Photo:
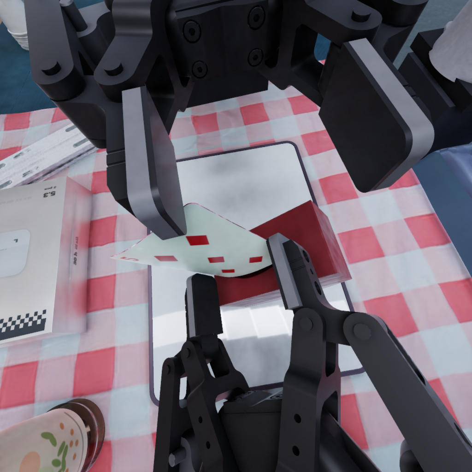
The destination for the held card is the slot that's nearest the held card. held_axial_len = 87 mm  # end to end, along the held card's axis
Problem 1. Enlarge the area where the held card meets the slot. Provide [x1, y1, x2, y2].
[50, 110, 310, 370]
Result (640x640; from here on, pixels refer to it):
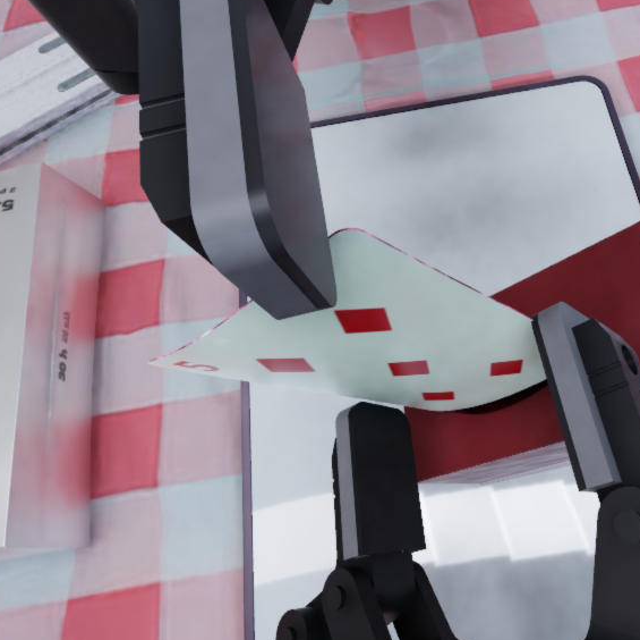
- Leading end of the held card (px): (509, 389)
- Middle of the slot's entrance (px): (514, 389)
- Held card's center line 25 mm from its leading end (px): (457, 375)
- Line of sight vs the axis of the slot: 34°
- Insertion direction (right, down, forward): [0.64, 0.25, 0.73]
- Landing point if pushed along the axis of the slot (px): (522, 392)
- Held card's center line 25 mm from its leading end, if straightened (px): (453, 376)
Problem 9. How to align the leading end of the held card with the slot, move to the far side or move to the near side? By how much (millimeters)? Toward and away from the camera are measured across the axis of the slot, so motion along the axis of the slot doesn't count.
Far side, 3 mm
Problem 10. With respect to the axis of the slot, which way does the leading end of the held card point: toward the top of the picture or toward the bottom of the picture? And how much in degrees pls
Down, 1°
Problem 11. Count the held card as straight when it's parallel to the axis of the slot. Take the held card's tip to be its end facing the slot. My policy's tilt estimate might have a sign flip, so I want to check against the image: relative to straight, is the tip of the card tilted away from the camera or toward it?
The tip is tilted away from the camera.
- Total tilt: 3°
